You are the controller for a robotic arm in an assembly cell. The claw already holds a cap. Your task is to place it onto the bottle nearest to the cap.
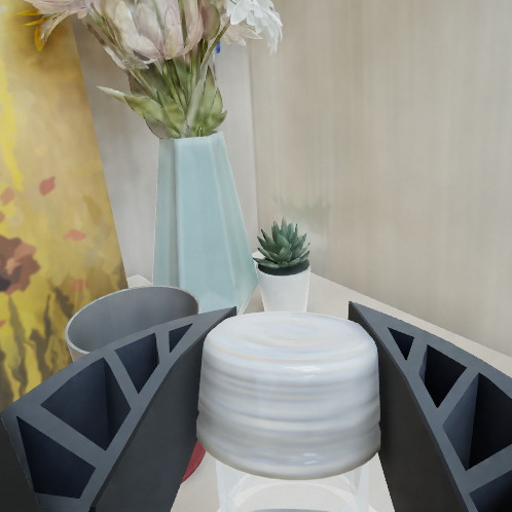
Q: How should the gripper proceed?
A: Tilt the cap's rear end 4° left and 16° toward the camera, pivoting on its lower end. Shift the cap 1.9 mm away from the camera. Then push it straight on.
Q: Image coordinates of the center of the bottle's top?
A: (291, 461)
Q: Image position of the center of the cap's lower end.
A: (288, 425)
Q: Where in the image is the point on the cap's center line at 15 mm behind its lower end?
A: (290, 357)
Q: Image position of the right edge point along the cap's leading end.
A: (382, 427)
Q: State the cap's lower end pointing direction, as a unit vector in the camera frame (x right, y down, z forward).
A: [-0.02, 1.00, -0.03]
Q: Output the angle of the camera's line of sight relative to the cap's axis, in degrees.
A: 64
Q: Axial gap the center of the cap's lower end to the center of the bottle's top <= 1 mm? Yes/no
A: no
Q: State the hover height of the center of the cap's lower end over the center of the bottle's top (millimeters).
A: 11.8
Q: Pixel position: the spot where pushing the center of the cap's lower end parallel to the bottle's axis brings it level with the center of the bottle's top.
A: (291, 469)
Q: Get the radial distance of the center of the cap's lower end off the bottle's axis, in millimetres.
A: 1.9
